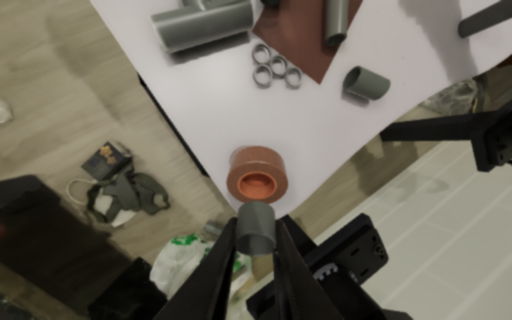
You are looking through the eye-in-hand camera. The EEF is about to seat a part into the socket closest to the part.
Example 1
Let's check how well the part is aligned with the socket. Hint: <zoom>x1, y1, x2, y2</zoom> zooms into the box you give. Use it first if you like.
<zoom>190, 160, 320, 290</zoom>
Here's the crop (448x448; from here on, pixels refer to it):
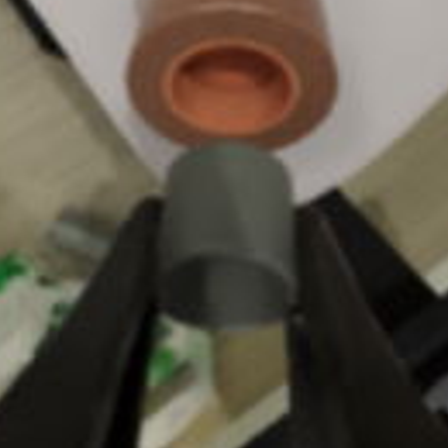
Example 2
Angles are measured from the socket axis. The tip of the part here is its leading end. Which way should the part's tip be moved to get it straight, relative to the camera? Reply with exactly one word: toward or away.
toward
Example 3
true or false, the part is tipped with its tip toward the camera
false
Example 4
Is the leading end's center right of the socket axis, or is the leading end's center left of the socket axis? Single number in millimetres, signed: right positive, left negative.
0.2
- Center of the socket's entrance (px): [231, 91]
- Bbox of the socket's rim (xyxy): [170, 45, 292, 130]
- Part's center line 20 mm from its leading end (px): [224, 283]
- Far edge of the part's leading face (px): [226, 225]
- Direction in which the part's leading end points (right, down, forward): [0.04, -0.53, 0.85]
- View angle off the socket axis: 46°
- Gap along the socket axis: 26.1 mm
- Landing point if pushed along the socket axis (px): [232, 91]
